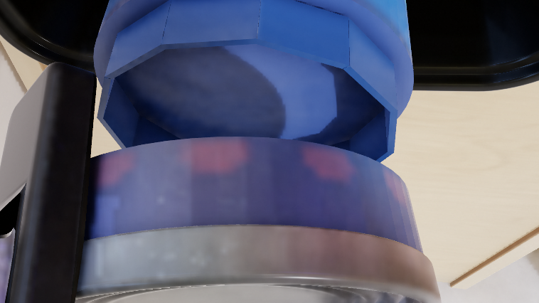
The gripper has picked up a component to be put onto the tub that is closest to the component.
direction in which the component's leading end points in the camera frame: [-0.03, -0.84, 0.53]
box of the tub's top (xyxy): [97, 41, 398, 195]
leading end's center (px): x=219, y=221
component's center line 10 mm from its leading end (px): x=221, y=273
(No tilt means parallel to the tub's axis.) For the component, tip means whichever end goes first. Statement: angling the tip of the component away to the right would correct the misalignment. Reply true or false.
true
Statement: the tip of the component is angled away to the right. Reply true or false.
false
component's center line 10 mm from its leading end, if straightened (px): x=213, y=272
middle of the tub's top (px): x=243, y=136
